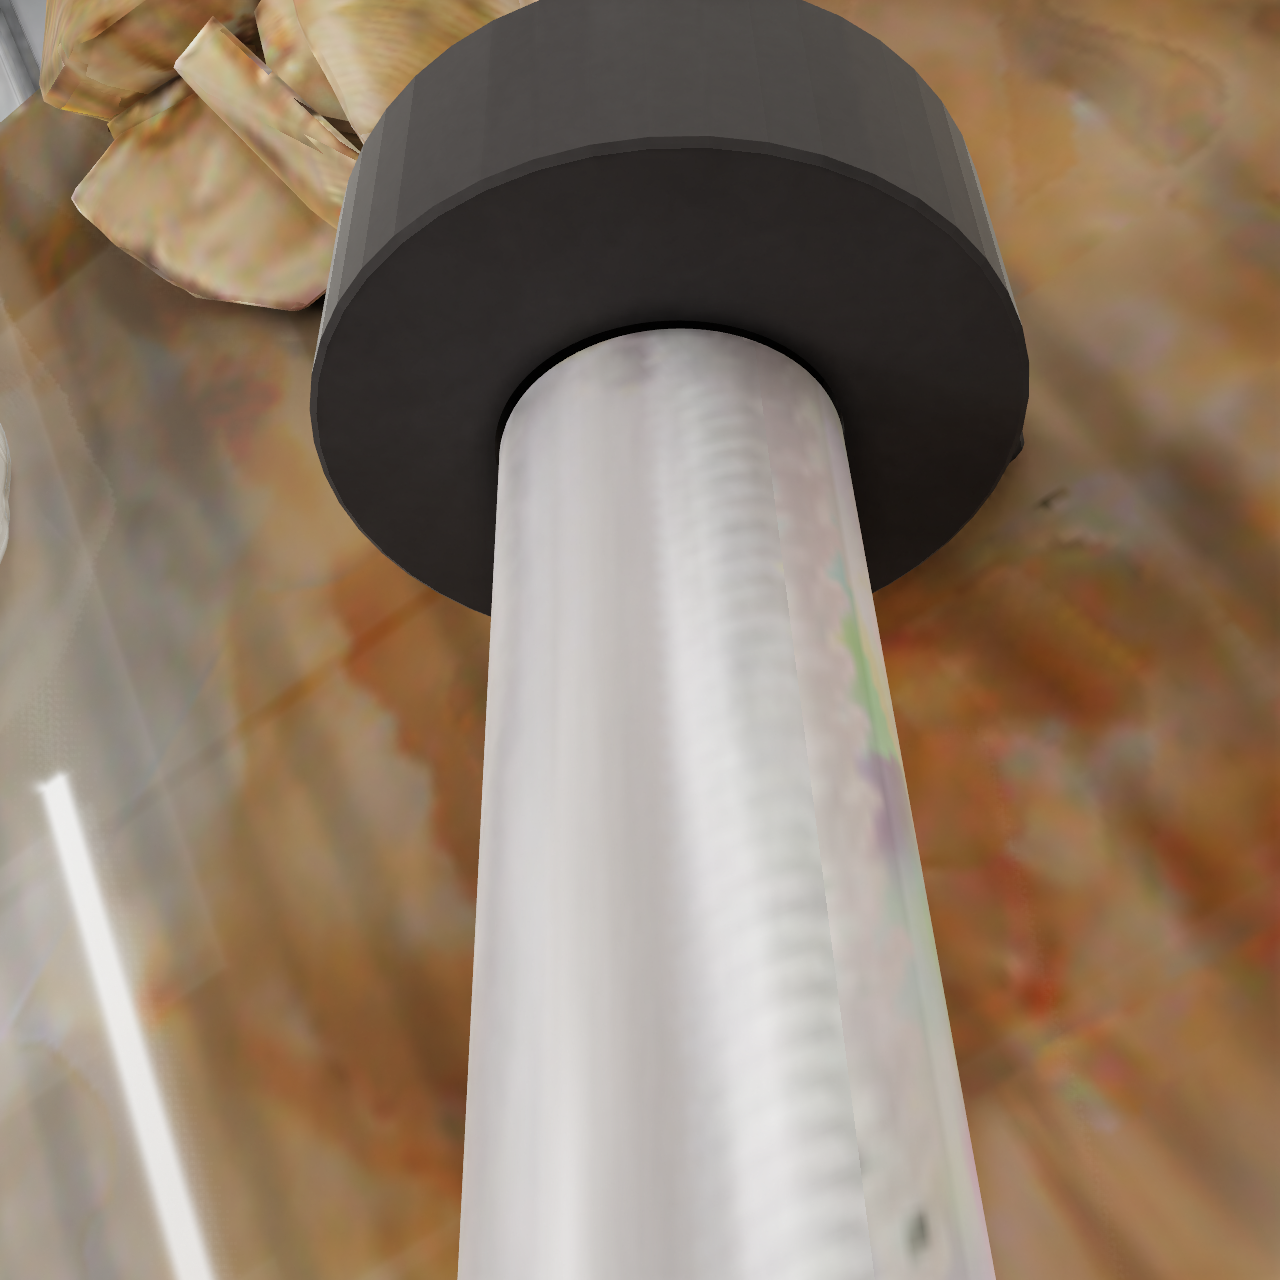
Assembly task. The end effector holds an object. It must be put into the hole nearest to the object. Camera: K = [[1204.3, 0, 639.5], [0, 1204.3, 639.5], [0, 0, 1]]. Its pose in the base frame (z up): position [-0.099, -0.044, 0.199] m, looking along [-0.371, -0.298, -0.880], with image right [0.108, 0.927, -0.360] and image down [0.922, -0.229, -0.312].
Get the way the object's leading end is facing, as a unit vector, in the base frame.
[-0.97, -0.01, -0.24]

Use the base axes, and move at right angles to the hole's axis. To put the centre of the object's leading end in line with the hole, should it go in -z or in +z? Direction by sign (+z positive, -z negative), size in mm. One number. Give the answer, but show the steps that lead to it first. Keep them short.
Move right ≈ -0.2 mm, along [0.07, 0.95, -0.31]
Move away from the camera ≈ 1.9 mm, along [0.21, -0.32, -0.92]
z: -0.2 × -0.31 + 1.9 × -0.92 = -1.7 mm
Final answer: -1.7

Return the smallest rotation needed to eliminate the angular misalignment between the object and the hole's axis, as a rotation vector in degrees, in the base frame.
[0, 1, -1]

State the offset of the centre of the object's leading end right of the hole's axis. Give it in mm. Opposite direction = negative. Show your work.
Leading end at x=671, y=456, hole at x=669, y=455
Gap along the axis ≈ 2.0 mm
Pushed straight in, it lands at x=670, y=444
Its miss has a component of 1.4 px right
Scale that way ≈ 8.21 px/mm
Offset = 1.4 / 8.21 = 0.2 mm
Final answer: 0.2

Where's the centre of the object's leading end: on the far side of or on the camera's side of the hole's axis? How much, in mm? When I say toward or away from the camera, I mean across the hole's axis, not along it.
Camera's side, 1.9 mm

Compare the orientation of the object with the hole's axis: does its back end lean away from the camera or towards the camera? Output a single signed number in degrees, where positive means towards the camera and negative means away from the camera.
1

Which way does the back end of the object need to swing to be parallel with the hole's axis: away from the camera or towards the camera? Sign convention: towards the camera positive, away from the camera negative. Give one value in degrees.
-1

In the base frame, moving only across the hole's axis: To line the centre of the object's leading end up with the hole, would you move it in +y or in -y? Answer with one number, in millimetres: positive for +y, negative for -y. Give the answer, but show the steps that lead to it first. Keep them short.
Move right ≈ -0.2 mm, along [0.07, 0.95, -0.31]
Move away from the camera ≈ 1.9 mm, along [0.21, -0.32, -0.92]
y: -0.2 × 0.95 + 1.9 × -0.32 = -0.8 mm
Final answer: -0.8
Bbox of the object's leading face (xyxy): [499, 322, 842, 563]
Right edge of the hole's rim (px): x=844, y=445
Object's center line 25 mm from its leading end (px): x=681, y=625
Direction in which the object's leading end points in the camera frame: [-0.03, -0.82, 0.57]
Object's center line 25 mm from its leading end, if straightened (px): x=680, y=628
